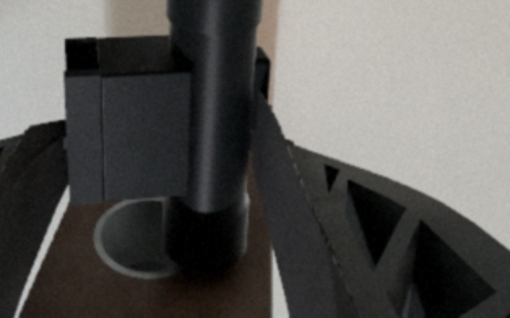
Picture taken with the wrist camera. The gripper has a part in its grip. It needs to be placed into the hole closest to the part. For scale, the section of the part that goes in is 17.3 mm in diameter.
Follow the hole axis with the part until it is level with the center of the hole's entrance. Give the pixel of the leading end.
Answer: (203, 250)
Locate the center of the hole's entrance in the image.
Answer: (150, 233)
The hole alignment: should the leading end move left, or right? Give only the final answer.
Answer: left
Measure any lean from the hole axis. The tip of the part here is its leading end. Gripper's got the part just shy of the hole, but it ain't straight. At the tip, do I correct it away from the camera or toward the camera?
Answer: Away
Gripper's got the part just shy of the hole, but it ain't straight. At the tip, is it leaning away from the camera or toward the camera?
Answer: Toward
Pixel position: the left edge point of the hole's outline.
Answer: (101, 231)
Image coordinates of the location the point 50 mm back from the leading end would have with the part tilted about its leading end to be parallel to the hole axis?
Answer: (215, 28)
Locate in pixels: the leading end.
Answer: (204, 245)
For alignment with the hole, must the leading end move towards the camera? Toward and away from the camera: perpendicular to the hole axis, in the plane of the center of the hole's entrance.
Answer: no
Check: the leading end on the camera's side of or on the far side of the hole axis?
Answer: camera's side
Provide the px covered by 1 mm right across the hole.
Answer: 4.6
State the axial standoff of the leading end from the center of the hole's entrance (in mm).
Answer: 1.4 mm
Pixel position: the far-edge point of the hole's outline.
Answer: (152, 200)
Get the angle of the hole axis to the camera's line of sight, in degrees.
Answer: 47 degrees
